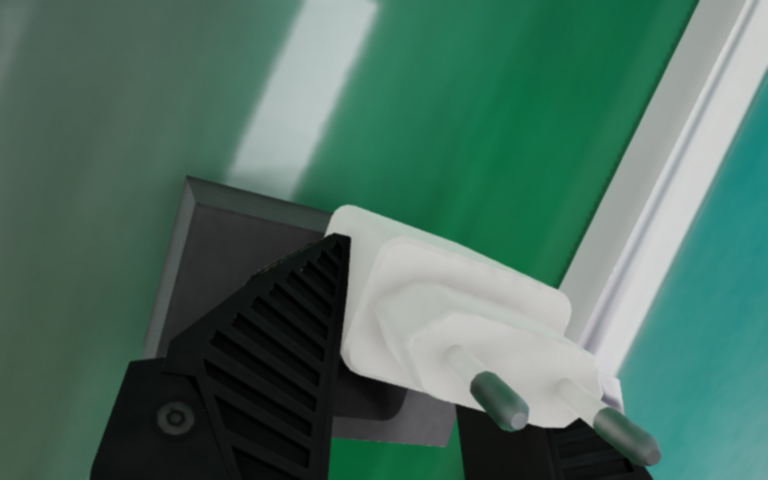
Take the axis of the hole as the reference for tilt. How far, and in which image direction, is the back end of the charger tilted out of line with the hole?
7° to the left
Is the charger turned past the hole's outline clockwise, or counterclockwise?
clockwise
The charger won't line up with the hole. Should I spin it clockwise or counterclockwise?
Spin it 4° counterclockwise.
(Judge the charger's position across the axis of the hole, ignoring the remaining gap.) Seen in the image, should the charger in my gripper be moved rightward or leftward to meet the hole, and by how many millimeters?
Leftward, 10.7 mm
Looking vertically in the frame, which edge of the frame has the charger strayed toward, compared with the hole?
The top edge
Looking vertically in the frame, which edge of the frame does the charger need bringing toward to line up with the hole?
The bottom edge
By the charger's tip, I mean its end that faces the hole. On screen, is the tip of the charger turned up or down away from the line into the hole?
down
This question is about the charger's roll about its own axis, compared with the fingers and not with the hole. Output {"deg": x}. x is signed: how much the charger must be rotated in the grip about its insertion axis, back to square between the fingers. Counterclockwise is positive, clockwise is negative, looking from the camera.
{"deg": -2}
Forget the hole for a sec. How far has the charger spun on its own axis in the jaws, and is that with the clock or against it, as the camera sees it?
2 degrees against the clock
